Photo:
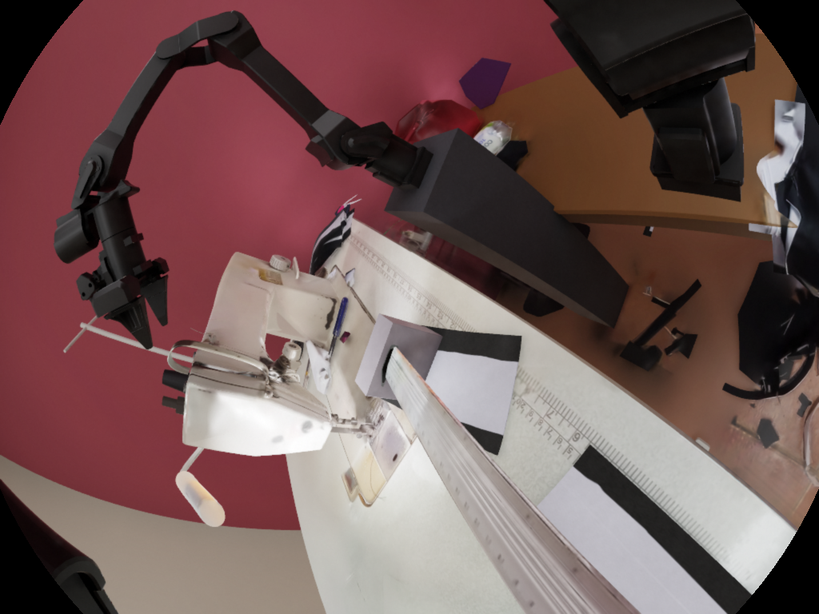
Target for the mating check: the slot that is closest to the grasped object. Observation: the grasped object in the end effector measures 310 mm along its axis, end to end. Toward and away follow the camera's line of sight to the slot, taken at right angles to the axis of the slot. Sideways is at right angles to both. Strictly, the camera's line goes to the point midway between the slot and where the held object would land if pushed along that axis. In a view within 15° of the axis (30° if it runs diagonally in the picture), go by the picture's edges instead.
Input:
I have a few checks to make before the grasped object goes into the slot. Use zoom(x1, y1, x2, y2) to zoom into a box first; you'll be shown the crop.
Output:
zoom(350, 320, 460, 430)
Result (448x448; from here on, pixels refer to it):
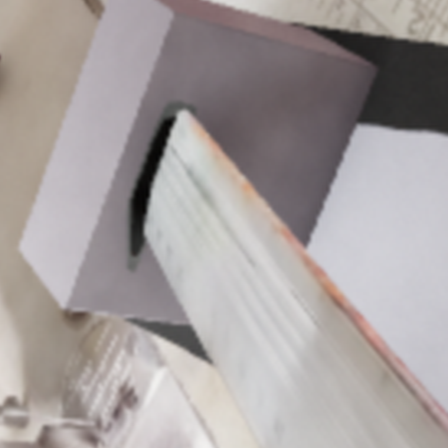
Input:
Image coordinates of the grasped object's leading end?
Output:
[162, 170]
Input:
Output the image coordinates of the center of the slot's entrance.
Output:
[150, 187]
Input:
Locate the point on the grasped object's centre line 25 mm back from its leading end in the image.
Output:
[187, 208]
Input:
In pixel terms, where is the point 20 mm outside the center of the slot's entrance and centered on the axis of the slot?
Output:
[189, 225]
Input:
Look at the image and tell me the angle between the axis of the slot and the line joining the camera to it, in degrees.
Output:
35.0
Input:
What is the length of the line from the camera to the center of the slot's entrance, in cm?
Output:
28.0 cm
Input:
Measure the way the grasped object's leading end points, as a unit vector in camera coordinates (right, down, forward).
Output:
[-0.25, -0.14, 0.96]
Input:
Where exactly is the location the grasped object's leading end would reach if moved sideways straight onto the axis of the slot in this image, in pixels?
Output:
[159, 196]
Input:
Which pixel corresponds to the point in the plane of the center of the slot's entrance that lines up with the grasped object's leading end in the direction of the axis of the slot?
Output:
[153, 162]
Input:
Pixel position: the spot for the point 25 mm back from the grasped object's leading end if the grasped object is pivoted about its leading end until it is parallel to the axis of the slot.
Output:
[214, 218]
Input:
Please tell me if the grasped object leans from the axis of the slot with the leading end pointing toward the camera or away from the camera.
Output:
Away
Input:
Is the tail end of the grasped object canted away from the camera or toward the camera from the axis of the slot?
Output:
Toward
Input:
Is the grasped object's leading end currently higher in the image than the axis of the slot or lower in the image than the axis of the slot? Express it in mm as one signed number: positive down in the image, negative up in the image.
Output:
-4.5
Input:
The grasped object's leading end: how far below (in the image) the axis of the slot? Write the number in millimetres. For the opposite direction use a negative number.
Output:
-4.5
